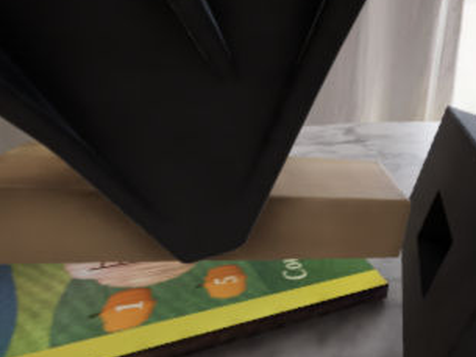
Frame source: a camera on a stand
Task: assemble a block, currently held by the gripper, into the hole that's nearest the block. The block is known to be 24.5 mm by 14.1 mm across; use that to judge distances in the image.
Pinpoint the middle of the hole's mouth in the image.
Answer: (431, 239)

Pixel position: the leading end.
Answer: (389, 205)

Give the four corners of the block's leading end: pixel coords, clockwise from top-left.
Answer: (380, 160), (413, 201), (400, 259), (372, 208)

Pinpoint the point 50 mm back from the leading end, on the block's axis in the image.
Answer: (155, 199)

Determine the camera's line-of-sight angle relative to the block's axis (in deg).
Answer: 70 degrees

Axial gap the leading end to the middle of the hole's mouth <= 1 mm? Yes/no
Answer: no

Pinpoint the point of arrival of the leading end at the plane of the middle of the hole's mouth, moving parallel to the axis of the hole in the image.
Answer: (433, 219)

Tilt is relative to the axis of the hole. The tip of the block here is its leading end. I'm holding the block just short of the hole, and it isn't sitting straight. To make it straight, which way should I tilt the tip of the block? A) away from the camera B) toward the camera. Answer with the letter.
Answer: B

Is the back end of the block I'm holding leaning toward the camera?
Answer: Yes.

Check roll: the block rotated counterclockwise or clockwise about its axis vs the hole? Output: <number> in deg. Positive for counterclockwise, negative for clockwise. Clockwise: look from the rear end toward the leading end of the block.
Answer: 2

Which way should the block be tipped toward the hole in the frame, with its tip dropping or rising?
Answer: dropping

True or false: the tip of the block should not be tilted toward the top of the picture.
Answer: True
